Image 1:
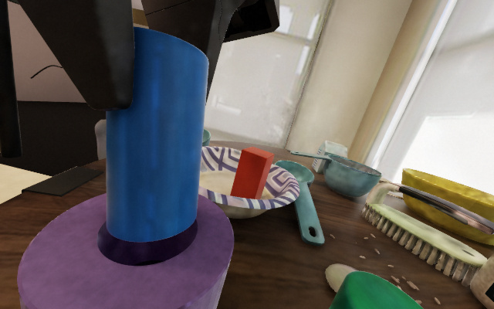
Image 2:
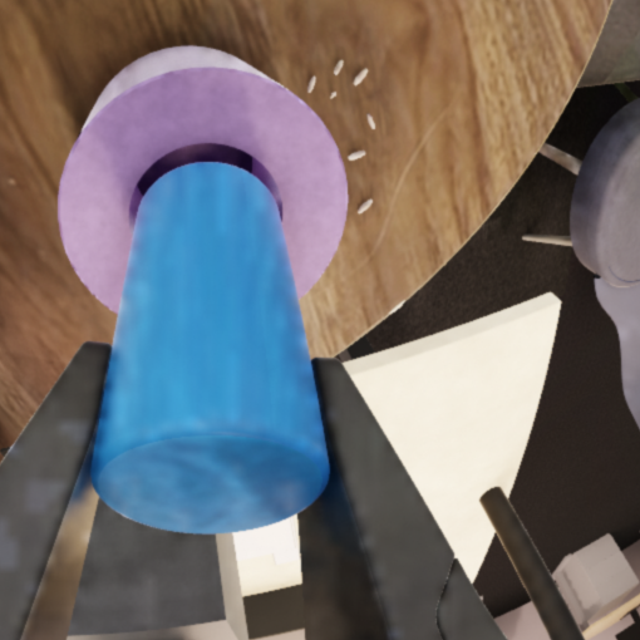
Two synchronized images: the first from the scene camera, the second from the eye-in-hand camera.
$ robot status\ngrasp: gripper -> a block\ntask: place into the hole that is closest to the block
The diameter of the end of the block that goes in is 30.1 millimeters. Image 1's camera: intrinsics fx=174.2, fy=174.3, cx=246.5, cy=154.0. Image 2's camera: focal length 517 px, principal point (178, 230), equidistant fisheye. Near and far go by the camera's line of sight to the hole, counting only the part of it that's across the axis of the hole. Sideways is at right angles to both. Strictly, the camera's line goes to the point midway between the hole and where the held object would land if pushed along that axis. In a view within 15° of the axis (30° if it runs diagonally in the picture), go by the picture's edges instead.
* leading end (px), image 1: (156, 218)
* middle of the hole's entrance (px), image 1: (153, 226)
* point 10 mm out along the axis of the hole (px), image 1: (156, 204)
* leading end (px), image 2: (208, 223)
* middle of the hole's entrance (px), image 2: (206, 218)
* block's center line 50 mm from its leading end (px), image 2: (212, 429)
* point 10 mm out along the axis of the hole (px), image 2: (212, 238)
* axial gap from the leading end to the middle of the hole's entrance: 4.1 mm
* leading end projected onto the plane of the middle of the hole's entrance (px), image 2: (206, 215)
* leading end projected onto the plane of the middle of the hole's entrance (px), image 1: (155, 227)
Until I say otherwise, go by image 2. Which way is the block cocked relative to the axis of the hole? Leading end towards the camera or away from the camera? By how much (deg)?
towards, 8°
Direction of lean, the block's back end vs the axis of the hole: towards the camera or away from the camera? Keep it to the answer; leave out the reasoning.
away
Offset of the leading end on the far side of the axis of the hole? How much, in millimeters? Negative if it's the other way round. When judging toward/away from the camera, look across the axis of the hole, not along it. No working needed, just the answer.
-0.5
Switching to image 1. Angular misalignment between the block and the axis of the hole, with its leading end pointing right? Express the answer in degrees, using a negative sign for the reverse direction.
5
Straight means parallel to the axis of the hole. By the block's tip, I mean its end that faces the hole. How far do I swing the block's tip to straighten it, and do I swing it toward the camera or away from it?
10°, away from the camera
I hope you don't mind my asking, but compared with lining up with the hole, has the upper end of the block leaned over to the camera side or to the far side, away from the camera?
Far side
